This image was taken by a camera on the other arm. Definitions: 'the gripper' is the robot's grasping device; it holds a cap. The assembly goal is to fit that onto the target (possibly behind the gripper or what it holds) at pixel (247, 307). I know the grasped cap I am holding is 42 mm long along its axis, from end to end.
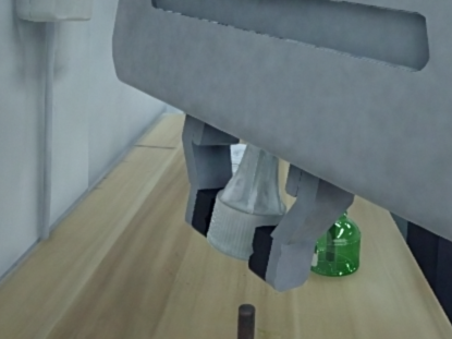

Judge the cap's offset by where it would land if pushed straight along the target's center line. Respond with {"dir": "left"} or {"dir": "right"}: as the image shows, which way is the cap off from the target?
{"dir": "left"}
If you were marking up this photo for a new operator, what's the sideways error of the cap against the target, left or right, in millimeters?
Left, 2.6 mm
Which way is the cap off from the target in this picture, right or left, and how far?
Left, 2.6 mm
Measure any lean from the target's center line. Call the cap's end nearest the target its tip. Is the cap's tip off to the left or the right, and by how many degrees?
The left, 9°
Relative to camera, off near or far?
Near
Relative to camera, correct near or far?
Far
